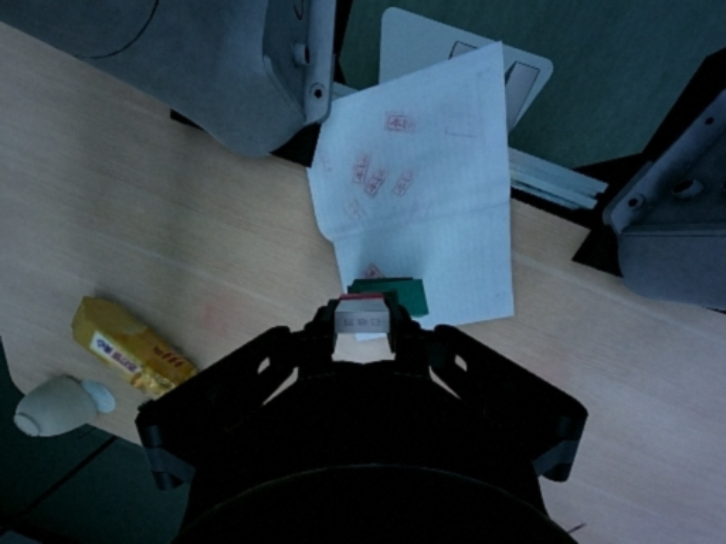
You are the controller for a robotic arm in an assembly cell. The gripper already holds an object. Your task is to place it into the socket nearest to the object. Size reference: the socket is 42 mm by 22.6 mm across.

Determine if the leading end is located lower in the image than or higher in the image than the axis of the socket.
Lower
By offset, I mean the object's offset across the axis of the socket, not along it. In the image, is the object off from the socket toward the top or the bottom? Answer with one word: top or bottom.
bottom
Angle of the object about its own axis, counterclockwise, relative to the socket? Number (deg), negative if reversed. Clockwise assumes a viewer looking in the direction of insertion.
-4.8
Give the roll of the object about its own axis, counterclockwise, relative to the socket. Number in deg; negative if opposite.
-4.8
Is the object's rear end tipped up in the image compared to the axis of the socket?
No
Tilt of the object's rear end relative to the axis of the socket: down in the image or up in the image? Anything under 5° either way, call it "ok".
Down
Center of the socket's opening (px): (377, 300)
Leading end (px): (361, 303)
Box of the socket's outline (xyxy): [355, 287, 400, 314]
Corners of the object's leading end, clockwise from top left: (341, 293), (382, 293), (382, 313), (341, 313)
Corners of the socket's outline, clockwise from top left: (355, 291), (396, 287), (400, 309), (357, 314)
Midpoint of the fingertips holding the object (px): (361, 314)
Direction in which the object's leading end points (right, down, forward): [-0.01, -0.03, 1.00]
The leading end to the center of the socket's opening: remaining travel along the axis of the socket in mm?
Unclear from nearly end-on: about 0 to 23 mm. A look from the side would settle it.
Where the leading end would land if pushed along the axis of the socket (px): (361, 306)
